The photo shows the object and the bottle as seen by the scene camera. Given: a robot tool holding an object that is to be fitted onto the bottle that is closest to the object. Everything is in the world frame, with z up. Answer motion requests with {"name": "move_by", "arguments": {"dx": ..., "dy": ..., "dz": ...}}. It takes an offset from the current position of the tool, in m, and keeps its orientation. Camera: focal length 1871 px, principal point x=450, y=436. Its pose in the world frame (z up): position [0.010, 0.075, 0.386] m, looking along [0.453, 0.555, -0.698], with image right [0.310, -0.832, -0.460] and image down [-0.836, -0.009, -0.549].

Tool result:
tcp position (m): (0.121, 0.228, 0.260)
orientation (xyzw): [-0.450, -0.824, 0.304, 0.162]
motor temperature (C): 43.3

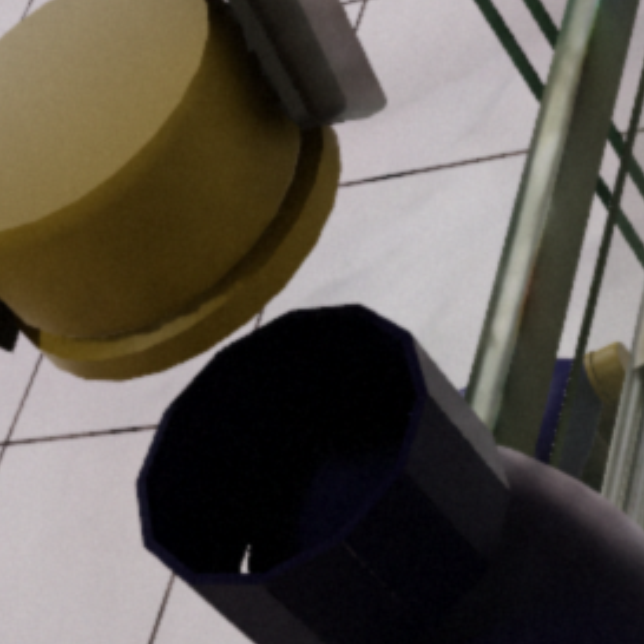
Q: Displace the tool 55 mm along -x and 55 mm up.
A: {"name": "move_by", "arguments": {"dx": -0.055, "dy": 0.000, "dz": 0.055}}
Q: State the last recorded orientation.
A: [-0.450, -0.824, 0.304, 0.162]
